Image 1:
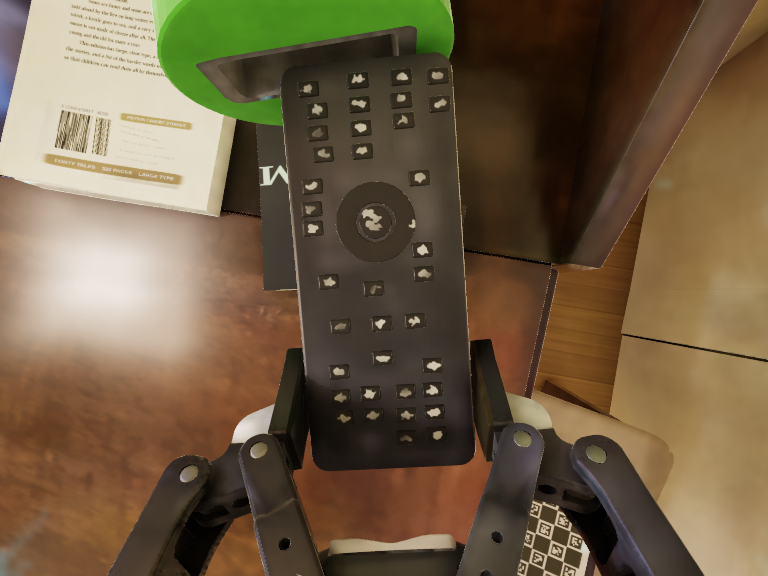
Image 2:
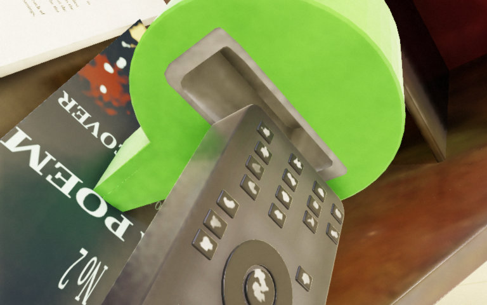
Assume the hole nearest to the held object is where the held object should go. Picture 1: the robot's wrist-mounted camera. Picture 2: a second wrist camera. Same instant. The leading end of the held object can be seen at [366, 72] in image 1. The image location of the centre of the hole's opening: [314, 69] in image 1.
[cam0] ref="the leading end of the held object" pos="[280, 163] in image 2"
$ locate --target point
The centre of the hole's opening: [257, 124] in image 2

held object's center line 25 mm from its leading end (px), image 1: [371, 143]
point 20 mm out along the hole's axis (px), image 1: [321, 125]
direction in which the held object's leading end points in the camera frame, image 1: [-0.07, -1.00, -0.06]
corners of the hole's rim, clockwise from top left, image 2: [174, 82], [228, 43], [335, 164], [279, 185]
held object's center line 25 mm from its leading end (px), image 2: [260, 214]
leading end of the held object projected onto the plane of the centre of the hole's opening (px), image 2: [281, 159]
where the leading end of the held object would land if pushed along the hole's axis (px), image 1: [365, 65]
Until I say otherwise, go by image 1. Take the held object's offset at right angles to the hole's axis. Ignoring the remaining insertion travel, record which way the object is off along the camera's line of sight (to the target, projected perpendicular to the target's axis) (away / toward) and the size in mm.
Away, 1 mm
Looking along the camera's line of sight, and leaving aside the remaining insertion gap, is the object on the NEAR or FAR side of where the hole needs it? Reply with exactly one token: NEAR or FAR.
FAR
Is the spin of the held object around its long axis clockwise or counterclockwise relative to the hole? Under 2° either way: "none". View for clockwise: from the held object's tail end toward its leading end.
none
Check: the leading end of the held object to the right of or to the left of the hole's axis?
right
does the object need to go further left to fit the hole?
yes
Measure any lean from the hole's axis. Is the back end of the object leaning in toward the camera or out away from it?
away
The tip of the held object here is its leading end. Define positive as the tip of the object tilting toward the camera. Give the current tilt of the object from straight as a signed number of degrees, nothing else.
5
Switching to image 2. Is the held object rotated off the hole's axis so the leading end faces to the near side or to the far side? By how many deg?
1° to the near side
